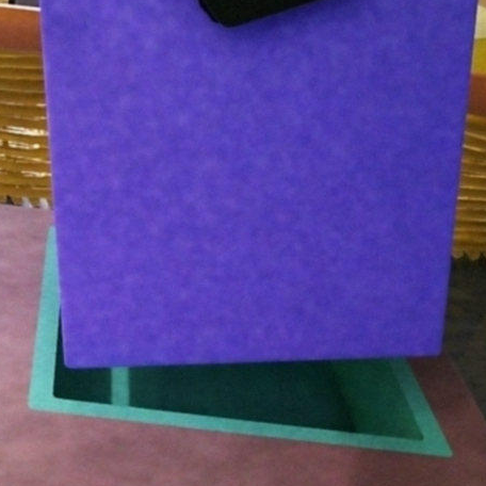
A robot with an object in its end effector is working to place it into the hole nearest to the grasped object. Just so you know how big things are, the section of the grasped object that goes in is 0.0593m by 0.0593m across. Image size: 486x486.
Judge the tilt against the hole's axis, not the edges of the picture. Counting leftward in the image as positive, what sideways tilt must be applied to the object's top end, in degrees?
-10.9°

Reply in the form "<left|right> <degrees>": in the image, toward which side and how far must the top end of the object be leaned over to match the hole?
right 10.9

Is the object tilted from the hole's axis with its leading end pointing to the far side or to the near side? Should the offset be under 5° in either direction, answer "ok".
ok

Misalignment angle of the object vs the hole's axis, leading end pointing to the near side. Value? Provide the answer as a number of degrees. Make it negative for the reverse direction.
0.7

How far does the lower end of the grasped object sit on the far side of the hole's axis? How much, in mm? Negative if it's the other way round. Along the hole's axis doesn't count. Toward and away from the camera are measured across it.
2.9

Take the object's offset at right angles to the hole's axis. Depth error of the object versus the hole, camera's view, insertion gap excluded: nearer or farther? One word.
farther

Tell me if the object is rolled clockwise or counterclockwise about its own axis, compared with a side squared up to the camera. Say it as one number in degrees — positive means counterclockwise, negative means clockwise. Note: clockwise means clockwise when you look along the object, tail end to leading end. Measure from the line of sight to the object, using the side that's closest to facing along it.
6.1

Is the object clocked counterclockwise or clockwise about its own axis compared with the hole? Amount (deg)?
0.6° clockwise

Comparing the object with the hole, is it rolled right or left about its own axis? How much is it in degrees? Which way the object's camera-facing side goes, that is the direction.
0.6° left

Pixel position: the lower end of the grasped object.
(232, 285)

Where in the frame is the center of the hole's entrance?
(221, 324)

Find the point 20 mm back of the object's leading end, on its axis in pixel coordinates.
(233, 181)

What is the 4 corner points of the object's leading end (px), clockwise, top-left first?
(77, 231), (359, 219), (442, 357), (64, 371)

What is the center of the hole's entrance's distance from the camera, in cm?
18.8 cm

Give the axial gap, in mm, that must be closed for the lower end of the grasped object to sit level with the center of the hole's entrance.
6.9 mm

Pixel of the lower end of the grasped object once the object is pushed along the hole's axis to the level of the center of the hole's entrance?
(225, 317)
